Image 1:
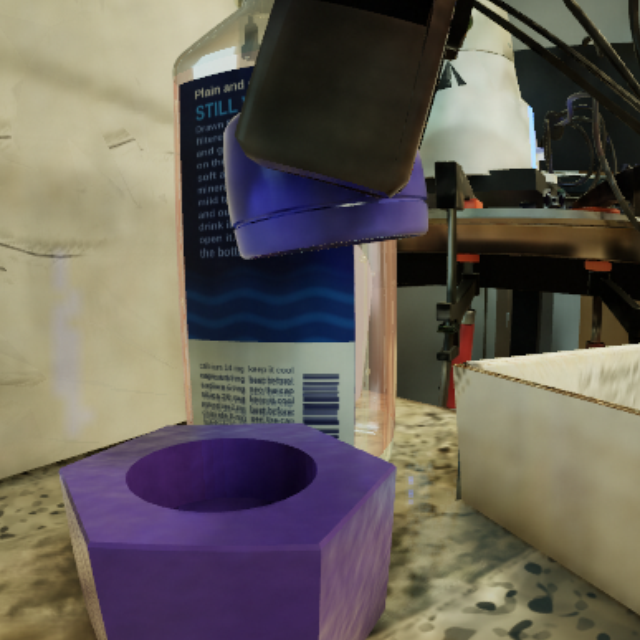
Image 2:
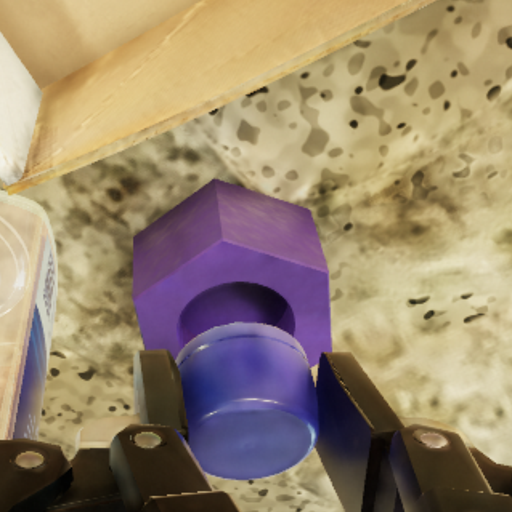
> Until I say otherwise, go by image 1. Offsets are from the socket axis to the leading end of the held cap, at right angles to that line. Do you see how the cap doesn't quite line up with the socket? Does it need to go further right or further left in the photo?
It needs to go further left.

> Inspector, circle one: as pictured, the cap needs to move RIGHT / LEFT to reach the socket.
Left

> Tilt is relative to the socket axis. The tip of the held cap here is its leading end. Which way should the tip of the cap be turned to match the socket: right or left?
Left
